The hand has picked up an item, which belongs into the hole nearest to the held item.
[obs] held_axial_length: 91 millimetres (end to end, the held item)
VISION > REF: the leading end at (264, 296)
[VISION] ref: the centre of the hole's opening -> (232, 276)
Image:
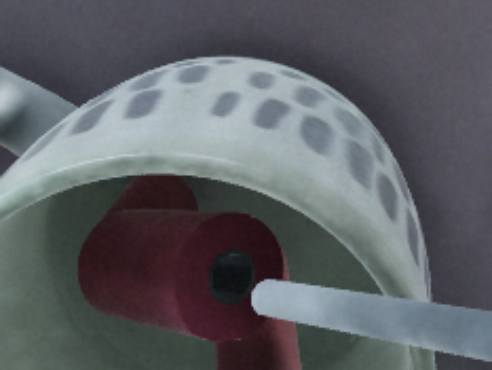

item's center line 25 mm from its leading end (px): (346, 311)
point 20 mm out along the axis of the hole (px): (292, 285)
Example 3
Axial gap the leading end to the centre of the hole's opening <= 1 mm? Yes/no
no
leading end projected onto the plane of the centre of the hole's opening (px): (240, 292)
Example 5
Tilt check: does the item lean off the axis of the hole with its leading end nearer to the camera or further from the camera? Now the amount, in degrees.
further, 1 degree
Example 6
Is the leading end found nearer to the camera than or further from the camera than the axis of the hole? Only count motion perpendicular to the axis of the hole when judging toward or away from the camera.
further
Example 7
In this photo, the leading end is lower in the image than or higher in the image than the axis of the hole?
lower
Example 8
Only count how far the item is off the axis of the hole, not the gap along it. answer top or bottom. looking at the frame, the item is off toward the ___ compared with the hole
bottom
